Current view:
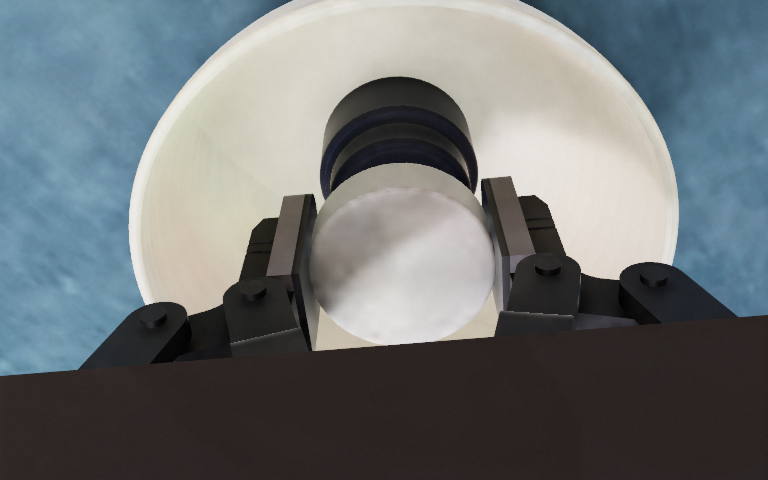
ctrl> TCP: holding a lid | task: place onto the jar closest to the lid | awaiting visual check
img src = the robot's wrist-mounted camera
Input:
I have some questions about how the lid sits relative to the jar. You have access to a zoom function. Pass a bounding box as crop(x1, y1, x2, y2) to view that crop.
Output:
crop(270, 120, 570, 420)
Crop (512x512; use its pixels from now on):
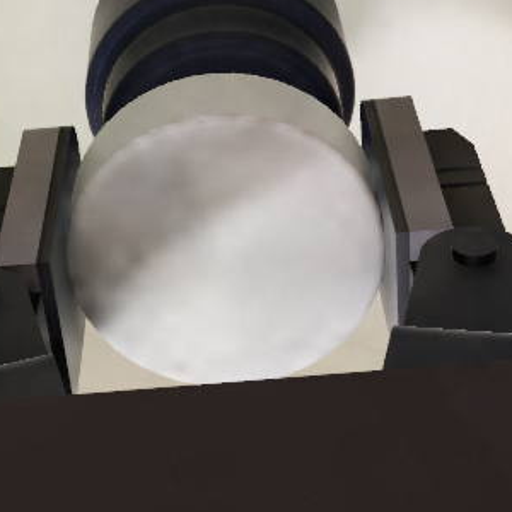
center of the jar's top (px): (223, 146)
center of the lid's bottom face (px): (224, 209)
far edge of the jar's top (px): (231, 245)
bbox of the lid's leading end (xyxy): [72, 70, 375, 335]
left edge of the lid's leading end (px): (73, 219)
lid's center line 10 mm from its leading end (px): (225, 248)
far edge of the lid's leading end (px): (233, 334)
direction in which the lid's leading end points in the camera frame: [-0.01, -0.49, 0.87]
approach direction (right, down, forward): [-0.02, -0.56, 0.83]
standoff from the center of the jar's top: 15 mm
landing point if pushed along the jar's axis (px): (219, 148)
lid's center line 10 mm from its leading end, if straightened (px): (227, 254)
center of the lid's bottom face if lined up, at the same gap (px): (228, 207)
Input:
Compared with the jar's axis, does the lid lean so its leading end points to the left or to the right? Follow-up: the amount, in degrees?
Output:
1 degree right
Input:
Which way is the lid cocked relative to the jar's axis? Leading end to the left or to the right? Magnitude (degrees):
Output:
1 degree right
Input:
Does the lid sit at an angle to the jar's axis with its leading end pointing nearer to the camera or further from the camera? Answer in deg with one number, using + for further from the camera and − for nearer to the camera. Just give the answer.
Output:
5
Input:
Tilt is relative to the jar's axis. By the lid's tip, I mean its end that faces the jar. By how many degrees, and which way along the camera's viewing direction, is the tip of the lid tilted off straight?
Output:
5° away from the camera
